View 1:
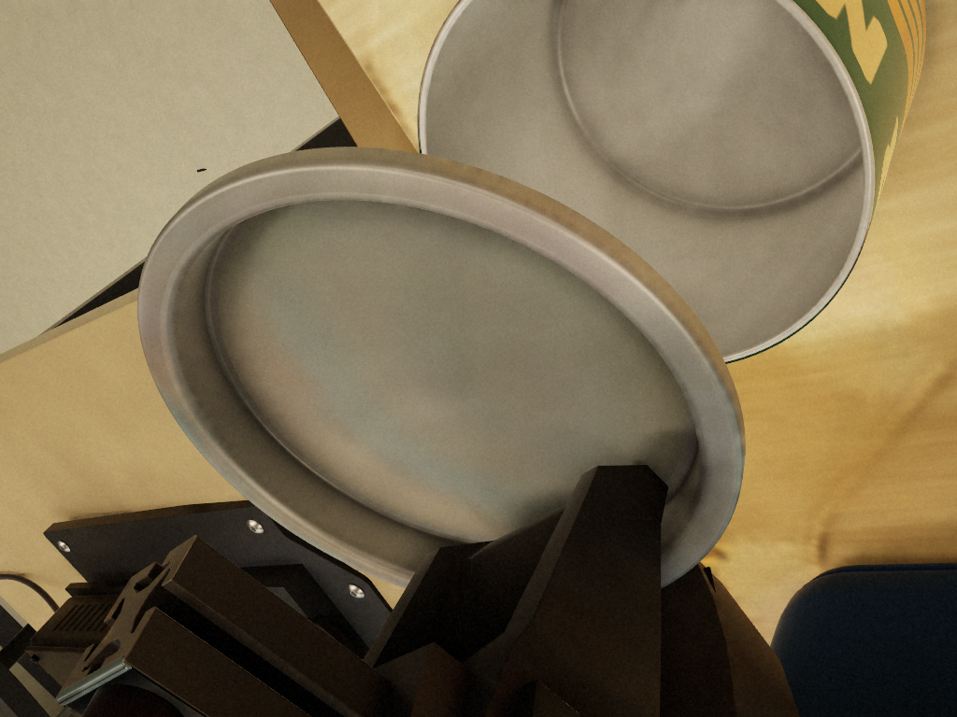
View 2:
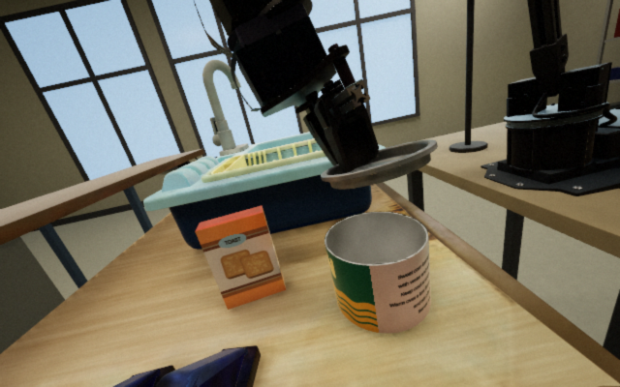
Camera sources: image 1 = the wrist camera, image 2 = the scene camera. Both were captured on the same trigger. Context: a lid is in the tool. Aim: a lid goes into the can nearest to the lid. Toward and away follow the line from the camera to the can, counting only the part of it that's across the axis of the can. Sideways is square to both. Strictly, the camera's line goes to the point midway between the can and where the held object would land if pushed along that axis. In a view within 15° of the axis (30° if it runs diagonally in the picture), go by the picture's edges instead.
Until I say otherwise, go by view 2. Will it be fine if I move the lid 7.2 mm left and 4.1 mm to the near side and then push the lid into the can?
No. Swing the lid's rear end 8° right and 6° to the near side, pivoting on its leading end. Then make that move, and push it straight in.
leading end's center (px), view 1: (446, 379)
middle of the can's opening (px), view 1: (621, 181)
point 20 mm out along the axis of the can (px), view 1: (563, 257)
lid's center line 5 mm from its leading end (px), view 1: (431, 410)
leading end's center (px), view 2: (377, 171)
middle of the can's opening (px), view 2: (373, 233)
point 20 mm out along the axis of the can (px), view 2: (369, 205)
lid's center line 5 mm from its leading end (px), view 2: (375, 164)
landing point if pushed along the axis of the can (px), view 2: (384, 229)
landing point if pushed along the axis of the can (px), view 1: (580, 210)
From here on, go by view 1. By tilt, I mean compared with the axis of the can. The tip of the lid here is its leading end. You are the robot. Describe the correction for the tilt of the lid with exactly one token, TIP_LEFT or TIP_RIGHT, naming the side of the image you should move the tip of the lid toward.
TIP_RIGHT
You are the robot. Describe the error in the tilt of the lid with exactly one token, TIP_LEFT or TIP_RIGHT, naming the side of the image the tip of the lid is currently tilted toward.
TIP_LEFT
